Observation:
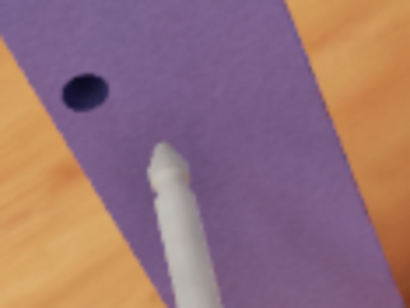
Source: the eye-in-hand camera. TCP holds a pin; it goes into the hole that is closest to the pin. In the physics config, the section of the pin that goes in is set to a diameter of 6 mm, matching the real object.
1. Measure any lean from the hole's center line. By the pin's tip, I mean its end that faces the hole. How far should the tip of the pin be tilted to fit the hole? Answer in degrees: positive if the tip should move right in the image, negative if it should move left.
-3°
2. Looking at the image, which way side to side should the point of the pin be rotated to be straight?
Left
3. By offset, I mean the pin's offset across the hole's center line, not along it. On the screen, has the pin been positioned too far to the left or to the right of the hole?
It has been positioned too far to the right.
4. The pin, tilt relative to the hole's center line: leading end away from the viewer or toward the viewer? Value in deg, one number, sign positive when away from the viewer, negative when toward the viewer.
-1
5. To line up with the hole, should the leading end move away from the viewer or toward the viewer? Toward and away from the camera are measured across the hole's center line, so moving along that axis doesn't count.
toward
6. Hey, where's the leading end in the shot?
[162, 146]
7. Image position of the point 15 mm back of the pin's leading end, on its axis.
[179, 217]
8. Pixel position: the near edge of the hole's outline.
[79, 75]
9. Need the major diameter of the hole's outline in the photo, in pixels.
48
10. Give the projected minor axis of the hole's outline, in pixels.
36
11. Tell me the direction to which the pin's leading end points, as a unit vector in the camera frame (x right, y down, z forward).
[-0.11, -0.72, 0.68]
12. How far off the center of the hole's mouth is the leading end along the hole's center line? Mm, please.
10.0 mm
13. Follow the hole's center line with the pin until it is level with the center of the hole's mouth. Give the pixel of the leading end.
[149, 104]
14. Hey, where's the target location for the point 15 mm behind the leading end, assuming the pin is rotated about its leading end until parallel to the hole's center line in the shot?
[183, 214]
